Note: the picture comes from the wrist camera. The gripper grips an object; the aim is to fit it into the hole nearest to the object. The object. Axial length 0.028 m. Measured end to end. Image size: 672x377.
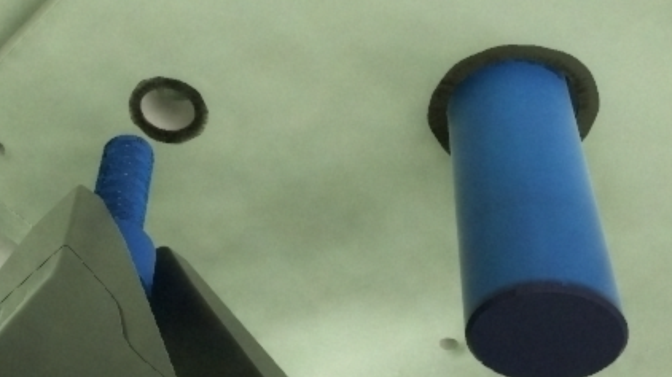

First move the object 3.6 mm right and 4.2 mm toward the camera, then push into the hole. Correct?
No. Tilt the object's back end 5.3 degrees left, pivoting on its leading end. Then make that move, and push it straight in.
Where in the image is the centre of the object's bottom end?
[128, 154]
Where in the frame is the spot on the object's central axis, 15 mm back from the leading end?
[115, 222]
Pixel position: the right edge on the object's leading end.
[153, 160]
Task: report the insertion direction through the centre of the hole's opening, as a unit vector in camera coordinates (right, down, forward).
[0.23, -0.63, 0.74]
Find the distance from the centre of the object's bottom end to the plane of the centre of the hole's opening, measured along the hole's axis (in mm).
7.8 mm
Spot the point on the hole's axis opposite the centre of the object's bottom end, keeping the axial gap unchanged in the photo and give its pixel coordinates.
[157, 141]
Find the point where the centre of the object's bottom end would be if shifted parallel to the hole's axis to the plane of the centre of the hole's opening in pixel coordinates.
[139, 123]
